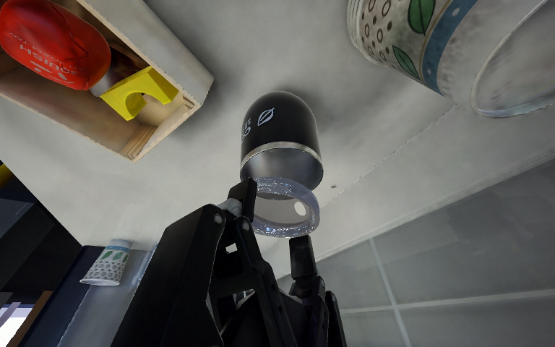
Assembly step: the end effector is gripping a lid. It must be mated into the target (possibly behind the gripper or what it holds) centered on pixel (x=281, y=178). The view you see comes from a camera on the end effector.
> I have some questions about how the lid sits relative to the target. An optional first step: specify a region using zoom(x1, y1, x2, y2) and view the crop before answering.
zoom(230, 110, 400, 280)
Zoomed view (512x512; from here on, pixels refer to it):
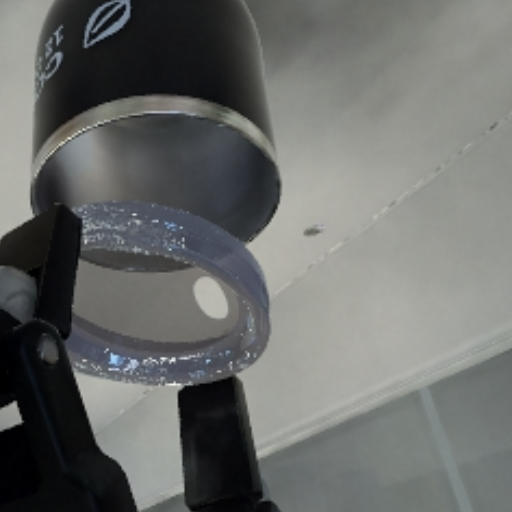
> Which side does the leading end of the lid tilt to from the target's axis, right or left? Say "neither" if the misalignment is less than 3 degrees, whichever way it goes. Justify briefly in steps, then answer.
Leading end at (144, 280)
10 mm back along its center line: (138, 308)
If it were straight, that would be at (145, 310)
The difference has a component of 6.4 px left
At about 3.38 px/mm, that's 6.4 / 3.38 = 1.9 mm
Its tail end leans asin(1.9 / 10) = 11° that way, so its leading end points right
=> Right
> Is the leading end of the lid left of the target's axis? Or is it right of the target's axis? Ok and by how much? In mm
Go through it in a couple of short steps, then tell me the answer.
Leading end at (144, 280), target at (155, 206)
Gap along the axis ≈ 20.5 mm
Pushed straight in, it lands at (142, 227)
Its miss has a component of 14.4 px left
Scale that way ≈ 3.07 px/mm
Offset = 14.4 / 3.07 = 4.7 mm
=> 4.7 mm left
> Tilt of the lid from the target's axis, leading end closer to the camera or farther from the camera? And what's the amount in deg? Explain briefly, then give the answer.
If it were straight, the lid would be seen about 59° from end-on
It's seen about 56° from end-on
Its tail end leans 59 - 56 = 3° closer to the camera, so its leading end points farther from the camera
=> 3 degrees farther
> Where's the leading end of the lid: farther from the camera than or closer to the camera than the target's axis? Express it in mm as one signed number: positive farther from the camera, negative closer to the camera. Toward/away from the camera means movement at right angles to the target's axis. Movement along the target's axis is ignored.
10.8
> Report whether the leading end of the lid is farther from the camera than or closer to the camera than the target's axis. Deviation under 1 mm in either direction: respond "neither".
Farther
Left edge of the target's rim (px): (36, 211)
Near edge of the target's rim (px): (153, 115)
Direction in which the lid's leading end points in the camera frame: [0.17, -0.71, 0.69]
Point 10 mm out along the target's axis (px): (157, 231)
